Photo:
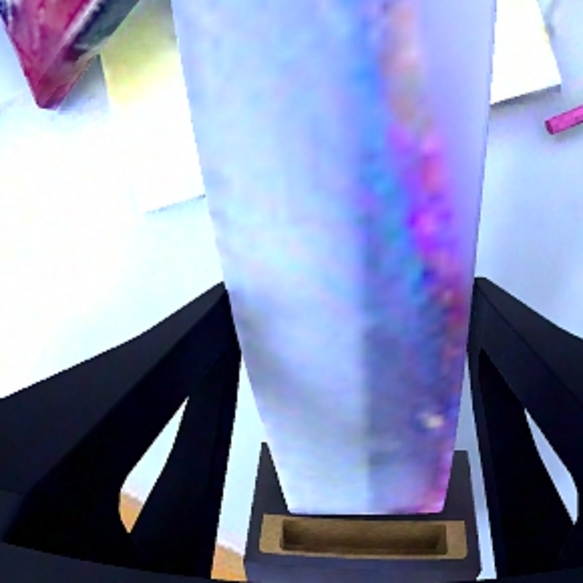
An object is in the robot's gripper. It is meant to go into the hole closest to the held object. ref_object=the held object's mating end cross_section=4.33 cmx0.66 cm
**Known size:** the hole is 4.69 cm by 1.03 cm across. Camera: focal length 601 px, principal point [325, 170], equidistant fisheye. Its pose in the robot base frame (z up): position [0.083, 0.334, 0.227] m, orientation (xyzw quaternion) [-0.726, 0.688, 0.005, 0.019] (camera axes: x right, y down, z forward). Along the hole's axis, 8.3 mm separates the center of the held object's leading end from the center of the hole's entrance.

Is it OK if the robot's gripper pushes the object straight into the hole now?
No. Tilt the object's tail end 4.4° right, pivoting on its leading end. Move the object 0.13 cm right and 0.67 cm toward the camera. Then push it straight in.
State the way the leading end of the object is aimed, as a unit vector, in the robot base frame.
[-0.86, -0.08, -0.50]
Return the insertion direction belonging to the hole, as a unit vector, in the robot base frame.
[-0.86, 0.00, -0.50]
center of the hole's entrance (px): [364, 539]
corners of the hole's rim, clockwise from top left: [282, 519], [445, 524], [448, 555], [279, 549]
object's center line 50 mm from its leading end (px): [365, 395]
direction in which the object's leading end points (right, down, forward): [0.05, 0.88, 0.48]
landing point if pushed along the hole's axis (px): [363, 519]
